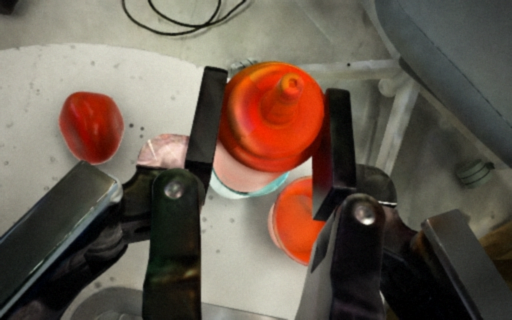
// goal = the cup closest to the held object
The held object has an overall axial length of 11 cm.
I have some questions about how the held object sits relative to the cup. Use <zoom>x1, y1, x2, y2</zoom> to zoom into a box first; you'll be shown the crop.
<zoom>150, 0, 410, 260</zoom>
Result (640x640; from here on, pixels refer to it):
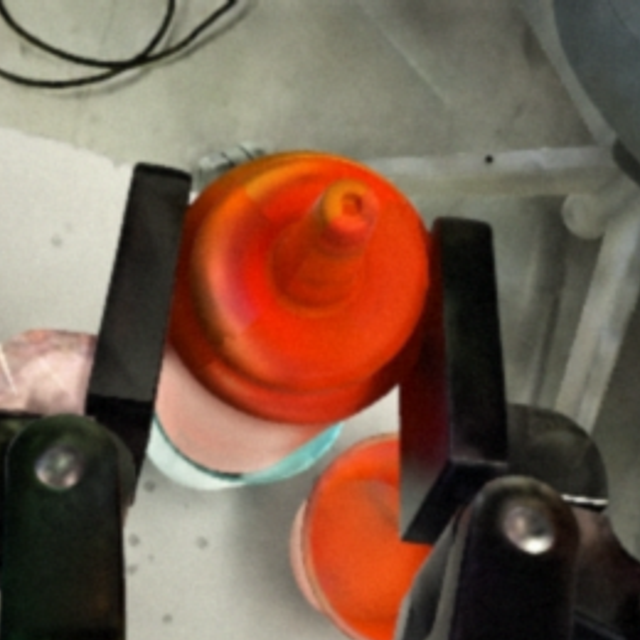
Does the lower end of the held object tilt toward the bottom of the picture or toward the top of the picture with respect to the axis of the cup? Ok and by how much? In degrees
7 deg up
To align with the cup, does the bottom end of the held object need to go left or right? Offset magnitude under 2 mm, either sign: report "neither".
right
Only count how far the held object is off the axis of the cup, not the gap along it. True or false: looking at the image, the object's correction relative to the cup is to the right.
True
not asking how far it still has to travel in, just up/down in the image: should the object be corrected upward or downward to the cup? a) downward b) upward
b
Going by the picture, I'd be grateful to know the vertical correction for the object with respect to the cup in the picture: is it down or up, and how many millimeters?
Up, 7.1 mm
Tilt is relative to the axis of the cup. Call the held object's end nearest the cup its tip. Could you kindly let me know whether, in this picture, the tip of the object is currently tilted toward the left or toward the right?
The tip is tilted toward the right.
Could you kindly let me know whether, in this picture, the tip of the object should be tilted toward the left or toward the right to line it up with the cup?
The tip should be tilted toward the left.
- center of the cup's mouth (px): (250, 382)
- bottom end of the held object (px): (236, 390)
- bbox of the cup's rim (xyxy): [150, 288, 344, 478]
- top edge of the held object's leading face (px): (237, 309)
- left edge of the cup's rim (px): (150, 377)
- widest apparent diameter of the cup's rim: 198 px
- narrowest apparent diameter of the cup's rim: 187 px
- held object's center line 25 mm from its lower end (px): (251, 379)
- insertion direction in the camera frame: [-0.21, 0.20, 0.96]
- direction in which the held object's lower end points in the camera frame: [-0.13, 0.08, 0.99]
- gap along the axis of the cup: 22.9 mm
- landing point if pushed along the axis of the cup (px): (217, 410)
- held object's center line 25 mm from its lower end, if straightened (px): (262, 363)
